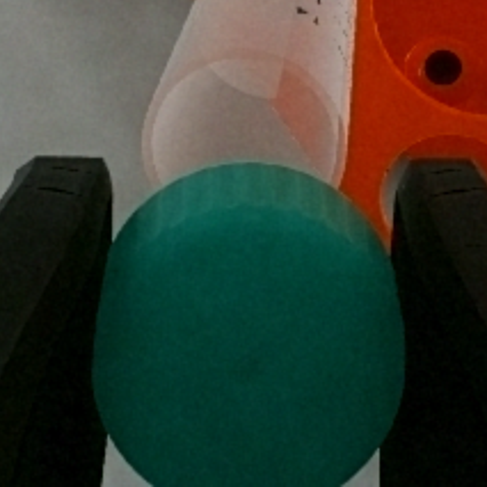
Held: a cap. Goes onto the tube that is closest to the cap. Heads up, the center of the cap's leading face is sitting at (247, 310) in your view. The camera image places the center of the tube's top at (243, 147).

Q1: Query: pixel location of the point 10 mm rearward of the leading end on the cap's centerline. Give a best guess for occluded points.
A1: (249, 364)

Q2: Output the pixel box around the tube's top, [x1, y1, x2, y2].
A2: [141, 49, 346, 244]

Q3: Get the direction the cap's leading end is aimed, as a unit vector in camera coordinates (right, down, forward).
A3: [-0.04, -0.04, 1.00]

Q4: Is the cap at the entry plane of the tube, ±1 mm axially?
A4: no

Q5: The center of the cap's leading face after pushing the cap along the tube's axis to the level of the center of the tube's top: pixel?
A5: (272, 194)

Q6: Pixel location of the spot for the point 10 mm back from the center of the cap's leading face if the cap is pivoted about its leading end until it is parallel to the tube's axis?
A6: (231, 384)

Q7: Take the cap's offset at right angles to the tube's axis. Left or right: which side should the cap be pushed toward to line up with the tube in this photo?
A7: left

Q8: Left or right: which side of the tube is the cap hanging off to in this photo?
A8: right

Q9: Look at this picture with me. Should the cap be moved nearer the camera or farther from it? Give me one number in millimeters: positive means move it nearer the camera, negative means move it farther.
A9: +3.3 mm

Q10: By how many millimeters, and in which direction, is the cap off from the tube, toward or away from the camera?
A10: 3.3 mm away from the camera

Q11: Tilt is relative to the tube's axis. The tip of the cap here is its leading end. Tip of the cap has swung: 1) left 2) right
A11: 1

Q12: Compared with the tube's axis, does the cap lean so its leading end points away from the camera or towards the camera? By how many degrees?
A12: away, 9 degrees

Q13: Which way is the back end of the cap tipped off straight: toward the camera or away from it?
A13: The back end is tipped toward the camera.
